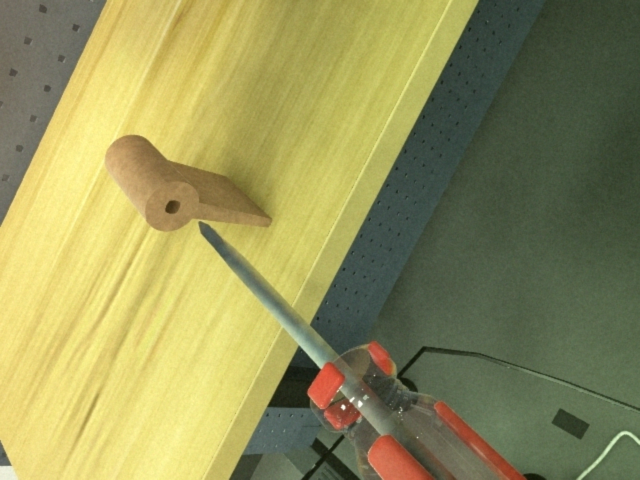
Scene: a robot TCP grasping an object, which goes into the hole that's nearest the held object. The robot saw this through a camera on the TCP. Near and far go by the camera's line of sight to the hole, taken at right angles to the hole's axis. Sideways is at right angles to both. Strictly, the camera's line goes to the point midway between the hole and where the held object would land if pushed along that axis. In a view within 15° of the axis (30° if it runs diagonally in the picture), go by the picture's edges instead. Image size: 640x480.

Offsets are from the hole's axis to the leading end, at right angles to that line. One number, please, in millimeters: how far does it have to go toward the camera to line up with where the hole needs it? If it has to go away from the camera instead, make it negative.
-2 mm

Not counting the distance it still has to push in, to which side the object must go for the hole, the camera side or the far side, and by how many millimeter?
To the far side, 2 mm.

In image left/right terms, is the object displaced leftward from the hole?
No
